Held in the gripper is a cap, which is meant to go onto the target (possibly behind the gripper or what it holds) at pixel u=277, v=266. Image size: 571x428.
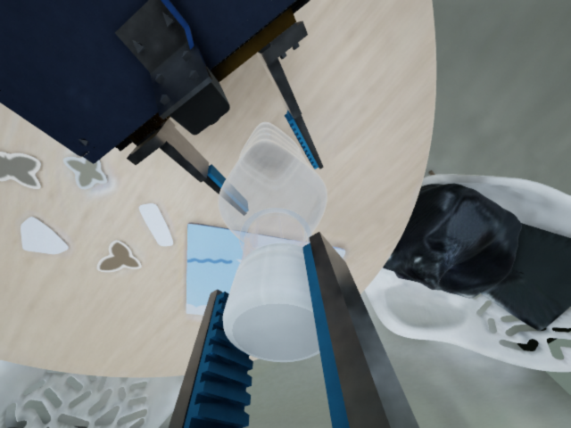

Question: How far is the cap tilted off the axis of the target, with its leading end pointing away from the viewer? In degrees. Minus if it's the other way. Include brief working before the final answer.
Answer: If it were straight, the cap would be seen about 45° from end-on
It's seen about 46° from end-on
Its back end leans 46 - 45 = 1° away from the viewer, so its leading end points toward the viewer
Final answer: -1
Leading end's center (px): [282, 275]
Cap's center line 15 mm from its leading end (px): [281, 312]
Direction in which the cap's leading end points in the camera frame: [0.03, -0.48, 0.88]
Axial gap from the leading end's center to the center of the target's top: 5.0 mm
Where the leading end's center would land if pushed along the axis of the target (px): [282, 266]
